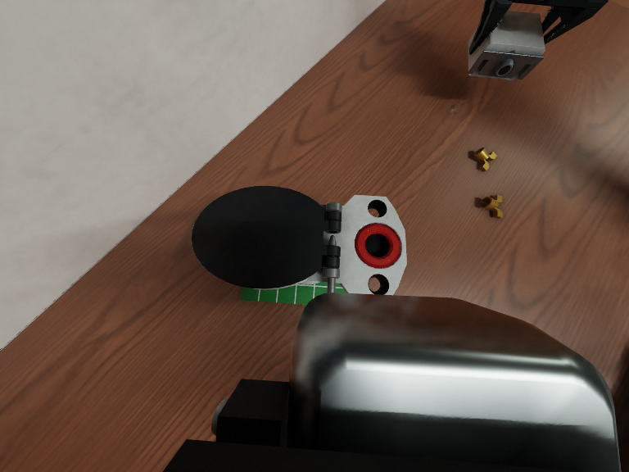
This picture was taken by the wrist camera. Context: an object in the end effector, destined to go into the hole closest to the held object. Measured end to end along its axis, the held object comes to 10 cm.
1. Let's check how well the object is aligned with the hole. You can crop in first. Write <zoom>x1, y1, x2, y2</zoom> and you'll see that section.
<zoom>270, 180, 370, 280</zoom>
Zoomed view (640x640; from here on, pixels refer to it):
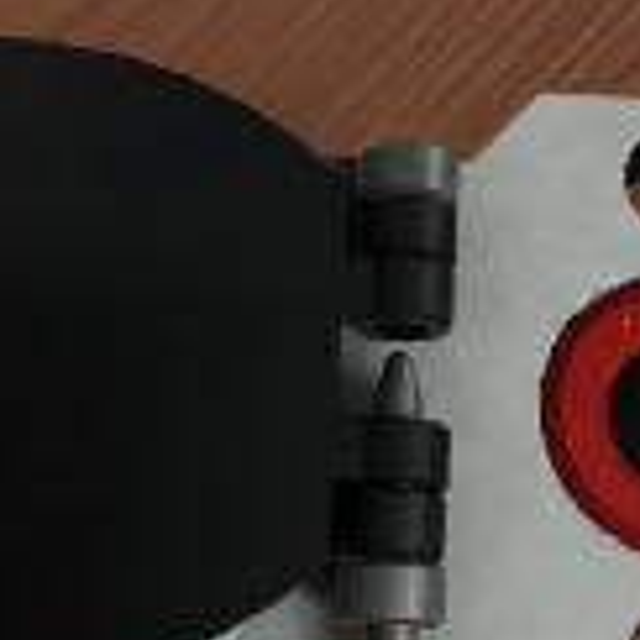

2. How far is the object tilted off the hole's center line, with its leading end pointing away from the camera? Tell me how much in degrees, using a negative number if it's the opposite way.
0.5

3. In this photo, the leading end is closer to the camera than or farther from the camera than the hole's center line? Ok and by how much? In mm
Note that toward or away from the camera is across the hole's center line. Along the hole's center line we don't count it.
Unclear from this view: somewhere between 10.0 mm closer and 1.0 mm farther. A closer look or another angle would help.
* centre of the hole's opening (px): [401, 330]
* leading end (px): [399, 350]
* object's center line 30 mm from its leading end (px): [393, 599]
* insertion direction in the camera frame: [0.07, -0.97, 0.23]
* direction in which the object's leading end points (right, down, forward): [0.05, -0.97, 0.24]

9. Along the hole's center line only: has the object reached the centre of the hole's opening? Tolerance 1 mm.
no
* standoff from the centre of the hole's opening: 2.9 mm
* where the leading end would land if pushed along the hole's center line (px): [400, 327]
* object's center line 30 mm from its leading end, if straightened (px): [388, 598]
